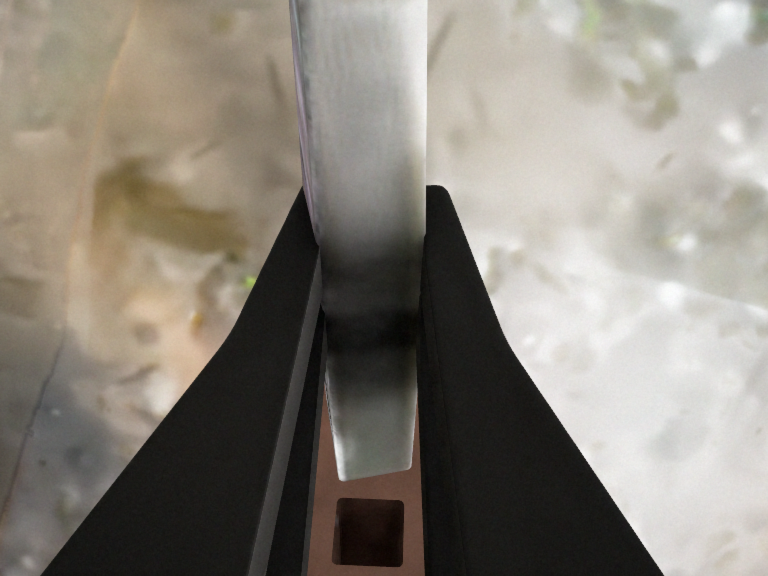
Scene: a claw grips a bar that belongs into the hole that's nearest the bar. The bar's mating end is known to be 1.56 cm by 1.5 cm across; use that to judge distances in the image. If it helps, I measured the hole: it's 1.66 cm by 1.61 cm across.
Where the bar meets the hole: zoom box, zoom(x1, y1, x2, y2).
zoom(180, 156, 600, 576)
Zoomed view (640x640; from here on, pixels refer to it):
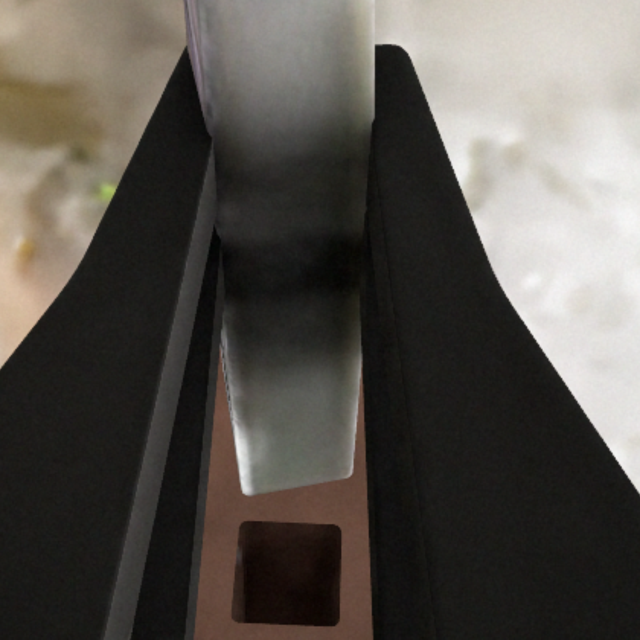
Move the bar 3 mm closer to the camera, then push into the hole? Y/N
No. Tilt the bar's back end 9° farther from the camera, pivoting on its leading end. Turn it 13° clockwise, as seen from its back end. Then make that move, and push it straight in.
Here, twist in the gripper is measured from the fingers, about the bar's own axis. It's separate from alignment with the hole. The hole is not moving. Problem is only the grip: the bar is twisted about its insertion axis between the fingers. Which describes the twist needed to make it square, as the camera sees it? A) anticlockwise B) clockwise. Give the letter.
B
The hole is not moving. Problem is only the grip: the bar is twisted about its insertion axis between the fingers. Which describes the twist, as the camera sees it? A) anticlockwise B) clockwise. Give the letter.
A
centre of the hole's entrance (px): [287, 572]
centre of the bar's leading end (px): [288, 436]
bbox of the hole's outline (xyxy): [230, 520, 342, 627]
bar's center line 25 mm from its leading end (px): [285, 354]
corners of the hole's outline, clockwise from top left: [238, 520], [342, 524], [339, 627], [230, 622]
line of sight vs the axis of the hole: 26°
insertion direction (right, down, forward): [-0.01, 0.65, 0.76]
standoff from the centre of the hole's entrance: 34 mm
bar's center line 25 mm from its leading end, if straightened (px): [288, 327]
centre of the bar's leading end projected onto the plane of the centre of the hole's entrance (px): [288, 553]
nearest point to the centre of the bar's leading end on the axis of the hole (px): [287, 456]
